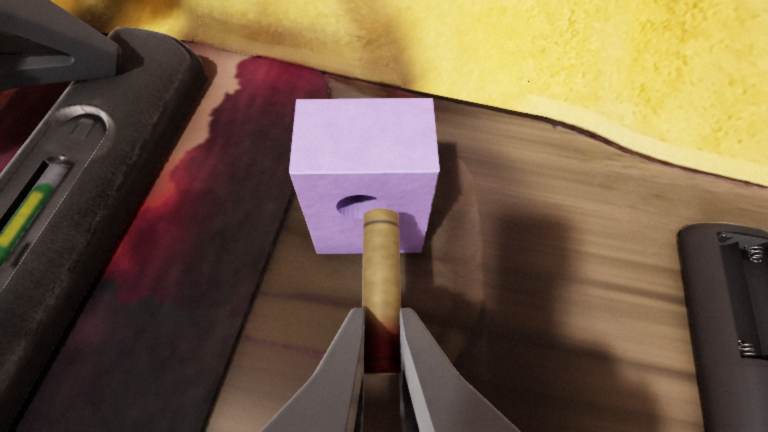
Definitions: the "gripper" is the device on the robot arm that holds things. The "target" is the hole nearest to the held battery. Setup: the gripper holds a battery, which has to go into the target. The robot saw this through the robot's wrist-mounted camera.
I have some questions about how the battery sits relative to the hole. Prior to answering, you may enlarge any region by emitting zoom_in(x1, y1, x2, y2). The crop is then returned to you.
zoom_in(220, 100, 480, 360)
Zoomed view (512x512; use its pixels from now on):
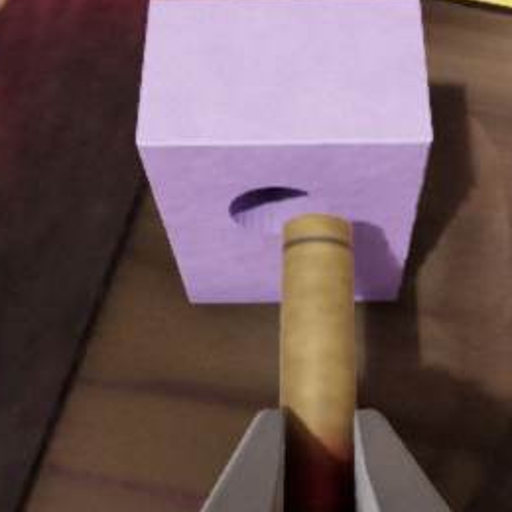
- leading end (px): (317, 218)
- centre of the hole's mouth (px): (277, 211)
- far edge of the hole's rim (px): (278, 233)
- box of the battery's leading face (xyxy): [282, 204, 350, 232]
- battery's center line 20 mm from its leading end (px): (317, 351)
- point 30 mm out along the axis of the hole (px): (275, 391)
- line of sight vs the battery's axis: 66°
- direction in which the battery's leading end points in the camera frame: [-0.01, -0.91, 0.40]
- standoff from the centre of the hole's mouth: 7.6 mm
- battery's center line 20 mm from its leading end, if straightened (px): (319, 348)
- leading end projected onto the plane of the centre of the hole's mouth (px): (316, 174)
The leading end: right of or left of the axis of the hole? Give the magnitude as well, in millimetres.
6.1 mm right
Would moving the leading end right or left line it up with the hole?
left
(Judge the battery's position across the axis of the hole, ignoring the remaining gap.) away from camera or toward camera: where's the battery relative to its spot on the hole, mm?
toward camera, 11.4 mm
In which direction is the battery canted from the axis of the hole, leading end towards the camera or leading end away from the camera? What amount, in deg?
4° towards
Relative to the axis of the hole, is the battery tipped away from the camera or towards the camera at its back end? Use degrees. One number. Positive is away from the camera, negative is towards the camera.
4
